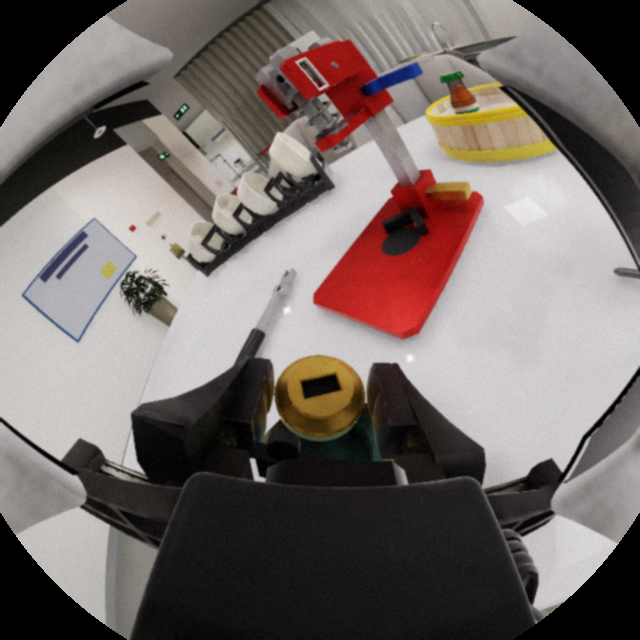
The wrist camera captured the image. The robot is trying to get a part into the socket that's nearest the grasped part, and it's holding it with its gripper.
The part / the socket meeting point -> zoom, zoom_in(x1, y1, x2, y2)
zoom_in(190, 250, 480, 540)
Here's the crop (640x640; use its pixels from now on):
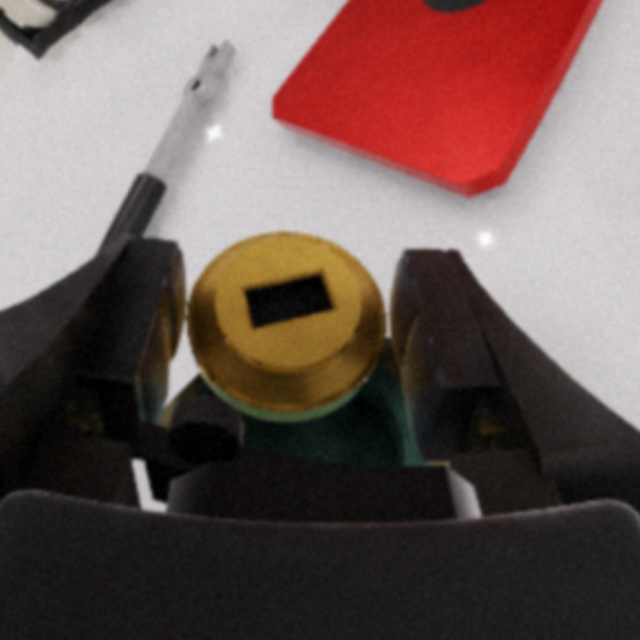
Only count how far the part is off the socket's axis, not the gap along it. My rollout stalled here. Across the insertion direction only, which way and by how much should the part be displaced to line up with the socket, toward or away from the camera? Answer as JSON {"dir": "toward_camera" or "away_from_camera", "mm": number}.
{"dir": "toward_camera", "mm": 27}
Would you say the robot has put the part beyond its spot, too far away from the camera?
Yes
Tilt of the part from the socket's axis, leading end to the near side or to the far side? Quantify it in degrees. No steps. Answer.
Far side, 6°
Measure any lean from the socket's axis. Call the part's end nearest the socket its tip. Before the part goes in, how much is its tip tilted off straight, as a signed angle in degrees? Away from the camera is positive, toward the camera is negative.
+6°
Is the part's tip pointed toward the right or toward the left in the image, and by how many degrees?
Toward the left, 5°
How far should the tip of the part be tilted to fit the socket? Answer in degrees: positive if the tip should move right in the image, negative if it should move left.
+5°
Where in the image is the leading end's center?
(285, 331)
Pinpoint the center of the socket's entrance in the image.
(300, 451)
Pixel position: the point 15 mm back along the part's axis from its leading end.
(288, 303)
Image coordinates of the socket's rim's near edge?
(314, 550)
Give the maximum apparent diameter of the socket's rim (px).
207 px
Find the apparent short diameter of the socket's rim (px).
189 px
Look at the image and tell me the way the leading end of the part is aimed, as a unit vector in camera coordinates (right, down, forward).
[-0.04, 0.65, 0.76]
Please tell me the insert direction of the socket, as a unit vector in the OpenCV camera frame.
[0.06, 0.72, 0.69]
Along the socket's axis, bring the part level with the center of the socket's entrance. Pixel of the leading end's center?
(287, 344)
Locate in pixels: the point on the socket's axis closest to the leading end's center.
(299, 443)
